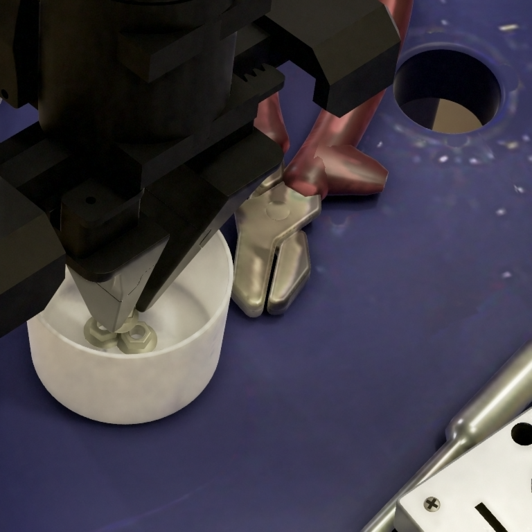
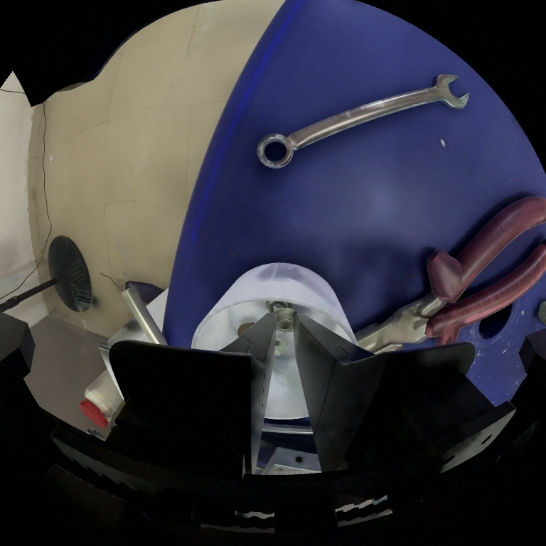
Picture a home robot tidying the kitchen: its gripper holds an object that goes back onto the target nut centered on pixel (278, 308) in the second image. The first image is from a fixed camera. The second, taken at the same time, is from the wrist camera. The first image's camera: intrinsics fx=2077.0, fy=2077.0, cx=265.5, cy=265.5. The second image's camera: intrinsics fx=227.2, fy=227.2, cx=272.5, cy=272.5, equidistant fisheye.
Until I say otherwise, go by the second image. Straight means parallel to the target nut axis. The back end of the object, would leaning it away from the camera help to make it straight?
No

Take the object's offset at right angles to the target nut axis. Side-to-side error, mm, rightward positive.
3.7 mm

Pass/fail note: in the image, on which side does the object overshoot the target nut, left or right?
Right

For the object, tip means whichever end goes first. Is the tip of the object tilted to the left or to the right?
The tip is tilted to the left.

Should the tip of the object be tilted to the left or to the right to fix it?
The tip should be tilted to the right.

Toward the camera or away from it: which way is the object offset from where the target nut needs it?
Away

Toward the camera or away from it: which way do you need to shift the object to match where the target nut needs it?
Toward
